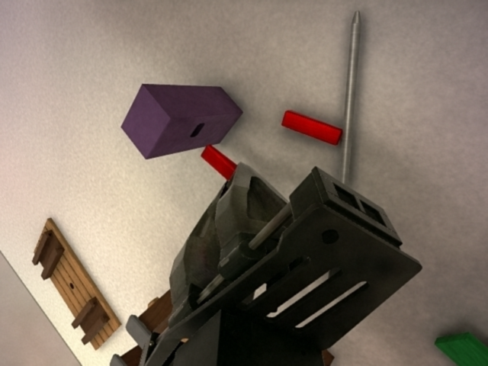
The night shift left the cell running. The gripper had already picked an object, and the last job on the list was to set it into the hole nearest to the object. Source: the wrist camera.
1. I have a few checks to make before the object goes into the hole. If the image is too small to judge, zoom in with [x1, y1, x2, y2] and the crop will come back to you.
[150, 100, 250, 200]
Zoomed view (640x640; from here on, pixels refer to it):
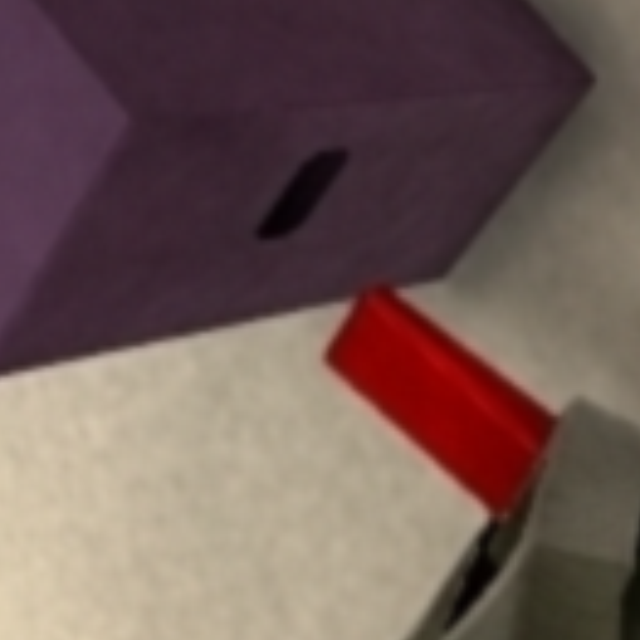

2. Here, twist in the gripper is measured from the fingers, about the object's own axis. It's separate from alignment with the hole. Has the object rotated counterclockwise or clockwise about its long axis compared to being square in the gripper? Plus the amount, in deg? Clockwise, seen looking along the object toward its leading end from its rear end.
4° counterclockwise

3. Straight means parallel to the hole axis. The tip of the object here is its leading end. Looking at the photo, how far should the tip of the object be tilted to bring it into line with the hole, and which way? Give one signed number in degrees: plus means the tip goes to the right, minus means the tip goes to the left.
11°

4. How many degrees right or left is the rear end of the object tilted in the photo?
11° right.

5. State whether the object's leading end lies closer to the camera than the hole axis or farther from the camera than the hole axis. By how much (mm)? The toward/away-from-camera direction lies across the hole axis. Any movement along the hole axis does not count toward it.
5.5 mm farther

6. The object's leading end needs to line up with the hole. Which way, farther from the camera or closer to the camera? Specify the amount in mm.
5.5 mm closer

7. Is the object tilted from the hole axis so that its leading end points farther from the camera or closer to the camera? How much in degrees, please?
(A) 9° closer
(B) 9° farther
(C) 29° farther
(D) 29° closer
A

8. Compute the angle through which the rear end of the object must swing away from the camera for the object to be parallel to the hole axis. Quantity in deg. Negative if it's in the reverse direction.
-9

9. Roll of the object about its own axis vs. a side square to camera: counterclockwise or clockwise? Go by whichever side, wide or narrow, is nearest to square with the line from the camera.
counterclockwise

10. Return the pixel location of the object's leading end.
(347, 318)

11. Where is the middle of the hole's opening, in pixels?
(302, 195)

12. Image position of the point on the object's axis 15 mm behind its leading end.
(451, 404)

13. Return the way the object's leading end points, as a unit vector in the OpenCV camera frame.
[-0.77, -0.64, 0.03]

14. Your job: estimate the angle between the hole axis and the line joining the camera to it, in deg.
66

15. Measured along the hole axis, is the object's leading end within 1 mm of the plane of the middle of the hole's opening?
no

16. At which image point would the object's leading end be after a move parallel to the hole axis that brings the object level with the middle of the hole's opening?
(281, 239)

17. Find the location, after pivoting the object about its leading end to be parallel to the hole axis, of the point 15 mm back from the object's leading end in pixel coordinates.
(430, 419)
